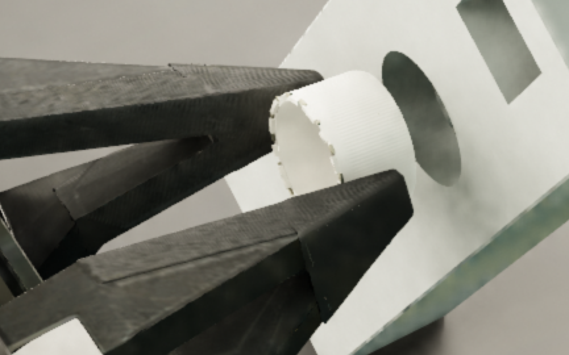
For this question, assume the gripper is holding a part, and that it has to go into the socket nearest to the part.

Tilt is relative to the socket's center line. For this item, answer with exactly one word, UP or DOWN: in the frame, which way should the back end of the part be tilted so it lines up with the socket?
DOWN
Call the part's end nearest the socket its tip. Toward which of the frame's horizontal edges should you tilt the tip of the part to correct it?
Toward the top edge
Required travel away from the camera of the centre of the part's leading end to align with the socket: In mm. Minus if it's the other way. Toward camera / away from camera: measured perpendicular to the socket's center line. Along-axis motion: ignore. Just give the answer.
-0.4
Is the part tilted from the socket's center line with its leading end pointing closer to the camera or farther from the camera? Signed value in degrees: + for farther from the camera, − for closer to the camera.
4
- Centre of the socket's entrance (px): (421, 119)
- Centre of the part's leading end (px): (381, 136)
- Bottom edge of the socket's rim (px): (452, 186)
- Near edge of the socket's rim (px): (445, 107)
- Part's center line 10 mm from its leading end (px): (340, 151)
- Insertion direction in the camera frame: [0.85, -0.42, 0.32]
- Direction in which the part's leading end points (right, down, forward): [0.86, -0.34, 0.38]
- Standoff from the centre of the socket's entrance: 9.3 mm
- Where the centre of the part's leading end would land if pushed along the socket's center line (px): (419, 118)
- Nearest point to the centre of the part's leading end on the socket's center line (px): (383, 137)
